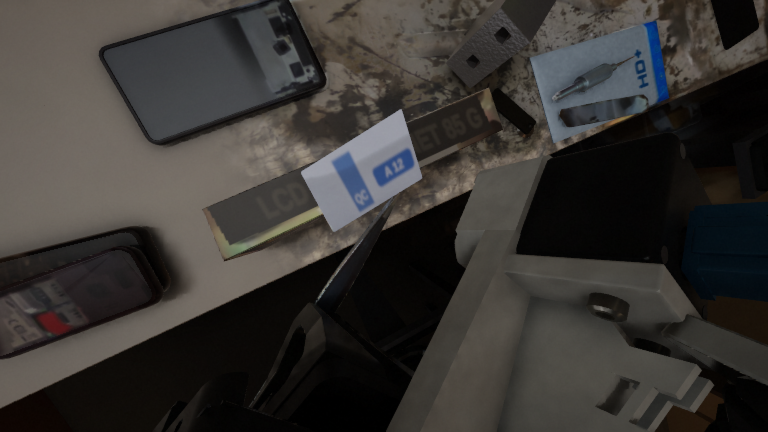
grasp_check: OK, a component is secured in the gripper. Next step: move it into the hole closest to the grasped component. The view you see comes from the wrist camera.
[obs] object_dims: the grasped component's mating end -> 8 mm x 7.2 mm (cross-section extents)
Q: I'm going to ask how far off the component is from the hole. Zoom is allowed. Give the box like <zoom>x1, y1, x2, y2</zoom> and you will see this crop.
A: <zoom>260, 0, 590, 330</zoom>
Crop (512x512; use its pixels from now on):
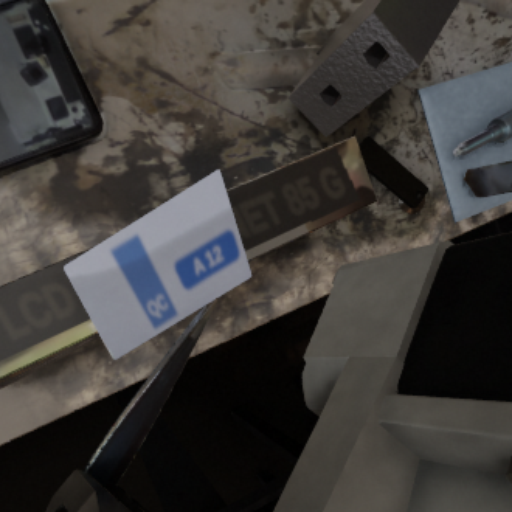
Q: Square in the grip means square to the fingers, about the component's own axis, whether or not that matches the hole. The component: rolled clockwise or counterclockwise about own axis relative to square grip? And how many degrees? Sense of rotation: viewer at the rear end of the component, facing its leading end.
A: counterclockwise, 6°
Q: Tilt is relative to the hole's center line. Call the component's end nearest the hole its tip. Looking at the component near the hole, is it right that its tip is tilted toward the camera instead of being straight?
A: Yes
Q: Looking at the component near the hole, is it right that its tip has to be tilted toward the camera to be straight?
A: No
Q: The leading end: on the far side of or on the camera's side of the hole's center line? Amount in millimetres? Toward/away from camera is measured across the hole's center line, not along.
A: far side, 6.2 mm
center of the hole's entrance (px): x=375, y=55
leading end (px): x=213, y=298
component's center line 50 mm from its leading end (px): x=140, y=414
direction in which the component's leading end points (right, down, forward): [0.52, -0.82, 0.24]
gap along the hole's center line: 140.5 mm
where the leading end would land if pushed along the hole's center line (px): x=368, y=66
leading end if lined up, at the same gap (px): x=217, y=293
